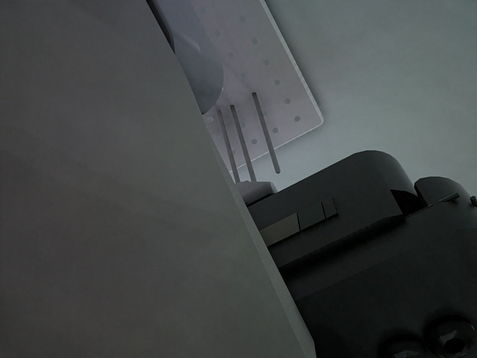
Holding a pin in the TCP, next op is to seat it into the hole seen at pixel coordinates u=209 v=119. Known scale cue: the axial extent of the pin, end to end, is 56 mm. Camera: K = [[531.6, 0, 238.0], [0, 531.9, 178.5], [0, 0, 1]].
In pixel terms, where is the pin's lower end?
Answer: (218, 110)

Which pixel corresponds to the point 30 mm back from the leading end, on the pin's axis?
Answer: (233, 164)

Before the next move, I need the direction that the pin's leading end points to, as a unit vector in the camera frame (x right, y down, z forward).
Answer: [-0.20, -0.72, 0.67]

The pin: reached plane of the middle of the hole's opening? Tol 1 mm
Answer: Yes

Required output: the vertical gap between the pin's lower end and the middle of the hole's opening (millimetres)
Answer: 1 mm

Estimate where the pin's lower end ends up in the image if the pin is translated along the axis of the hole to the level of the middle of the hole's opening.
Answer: (218, 109)

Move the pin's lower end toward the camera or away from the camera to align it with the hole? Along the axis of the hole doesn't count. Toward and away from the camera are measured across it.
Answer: Away

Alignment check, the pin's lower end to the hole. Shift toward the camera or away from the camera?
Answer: Away

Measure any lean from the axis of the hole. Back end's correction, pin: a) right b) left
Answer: b

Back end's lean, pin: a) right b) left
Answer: a

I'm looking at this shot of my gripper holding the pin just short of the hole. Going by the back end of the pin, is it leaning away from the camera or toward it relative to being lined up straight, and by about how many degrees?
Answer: Away from the camera, 7°

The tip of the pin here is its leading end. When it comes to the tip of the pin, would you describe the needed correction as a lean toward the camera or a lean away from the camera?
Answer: Away

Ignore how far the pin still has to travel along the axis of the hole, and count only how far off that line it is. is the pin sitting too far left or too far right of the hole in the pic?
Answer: too far right

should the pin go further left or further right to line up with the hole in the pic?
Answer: further left

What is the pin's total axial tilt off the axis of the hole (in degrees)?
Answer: 7 degrees
